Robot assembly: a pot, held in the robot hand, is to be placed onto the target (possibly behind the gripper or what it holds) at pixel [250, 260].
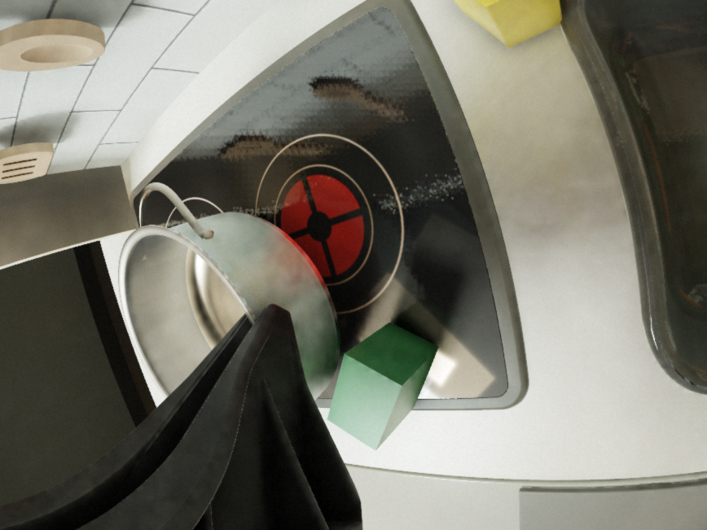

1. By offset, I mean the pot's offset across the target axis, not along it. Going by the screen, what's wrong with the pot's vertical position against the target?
It's low
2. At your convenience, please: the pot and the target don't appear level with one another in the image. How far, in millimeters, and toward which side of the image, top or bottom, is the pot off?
Toward the bottom, 28 mm
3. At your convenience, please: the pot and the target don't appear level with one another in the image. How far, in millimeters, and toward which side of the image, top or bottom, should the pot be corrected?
Toward the top, 28 mm
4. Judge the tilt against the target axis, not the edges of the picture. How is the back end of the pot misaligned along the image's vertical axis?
Tilted down
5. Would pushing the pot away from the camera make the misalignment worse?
No
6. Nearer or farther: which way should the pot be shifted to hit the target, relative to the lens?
Farther
